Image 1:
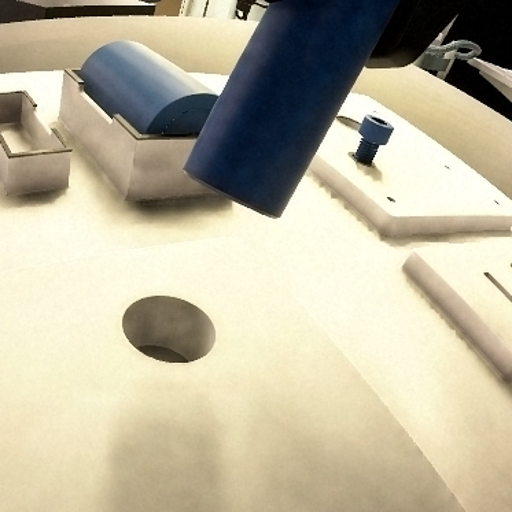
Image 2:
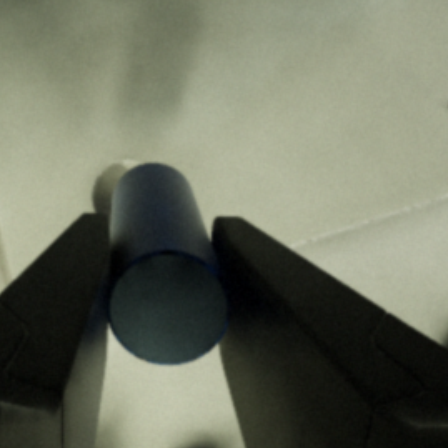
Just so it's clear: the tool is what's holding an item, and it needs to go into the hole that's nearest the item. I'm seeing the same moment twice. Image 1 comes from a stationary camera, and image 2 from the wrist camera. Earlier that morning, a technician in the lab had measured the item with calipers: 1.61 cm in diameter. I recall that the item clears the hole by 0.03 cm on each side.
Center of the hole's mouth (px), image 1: [169, 326]
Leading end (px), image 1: [230, 194]
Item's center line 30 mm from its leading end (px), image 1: [323, 23]
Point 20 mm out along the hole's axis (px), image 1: [195, 234]
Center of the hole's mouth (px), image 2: [126, 195]
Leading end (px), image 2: [152, 201]
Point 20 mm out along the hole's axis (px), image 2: [158, 197]
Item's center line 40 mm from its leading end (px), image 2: [164, 282]
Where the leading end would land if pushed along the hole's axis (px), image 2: [110, 198]
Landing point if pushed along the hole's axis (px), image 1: [189, 323]
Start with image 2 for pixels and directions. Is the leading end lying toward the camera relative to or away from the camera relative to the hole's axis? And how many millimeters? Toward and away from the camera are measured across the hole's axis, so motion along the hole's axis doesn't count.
Toward, 3.9 mm
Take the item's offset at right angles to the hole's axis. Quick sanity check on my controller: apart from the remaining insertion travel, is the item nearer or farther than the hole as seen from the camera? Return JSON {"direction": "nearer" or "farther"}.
{"direction": "nearer"}
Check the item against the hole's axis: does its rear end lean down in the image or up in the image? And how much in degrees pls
Down, 16°
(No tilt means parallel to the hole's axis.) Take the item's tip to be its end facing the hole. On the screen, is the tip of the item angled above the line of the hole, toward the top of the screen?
Yes
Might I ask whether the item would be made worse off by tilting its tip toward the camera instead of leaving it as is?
No
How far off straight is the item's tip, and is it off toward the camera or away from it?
18°, away from the camera
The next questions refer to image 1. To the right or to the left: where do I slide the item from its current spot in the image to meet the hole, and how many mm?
To the left, 3.3 mm
